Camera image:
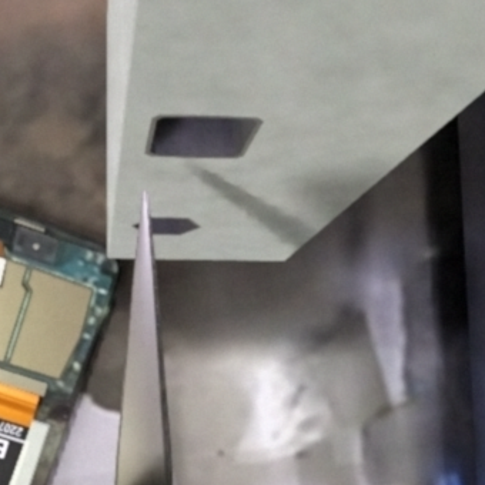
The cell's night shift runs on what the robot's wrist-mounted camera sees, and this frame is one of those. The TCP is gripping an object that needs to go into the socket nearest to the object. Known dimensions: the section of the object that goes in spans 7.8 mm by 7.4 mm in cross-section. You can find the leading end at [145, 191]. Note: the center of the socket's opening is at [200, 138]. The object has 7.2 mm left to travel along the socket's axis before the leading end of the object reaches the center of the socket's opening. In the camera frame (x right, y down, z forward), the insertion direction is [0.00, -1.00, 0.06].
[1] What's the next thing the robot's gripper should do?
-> Swing the object's rear end 13 deg closer to the camera, pivoting on its leading end. Twist it 12 deg clockwise, as seen from its rear end. Shift the object 8 mm right. Then push it straight in.
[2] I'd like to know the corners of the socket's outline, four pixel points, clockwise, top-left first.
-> [157, 116], [259, 119], [238, 157], [149, 155]
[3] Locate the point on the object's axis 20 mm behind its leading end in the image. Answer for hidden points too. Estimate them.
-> [144, 333]
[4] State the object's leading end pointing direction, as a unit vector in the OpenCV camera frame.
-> [0.00, -0.99, -0.17]
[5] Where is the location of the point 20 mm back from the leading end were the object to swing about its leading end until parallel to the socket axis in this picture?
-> [146, 332]
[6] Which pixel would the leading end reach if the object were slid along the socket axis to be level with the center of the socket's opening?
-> [145, 142]
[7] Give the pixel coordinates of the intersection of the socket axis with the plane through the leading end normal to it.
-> [201, 188]
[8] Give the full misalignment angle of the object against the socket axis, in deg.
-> 13
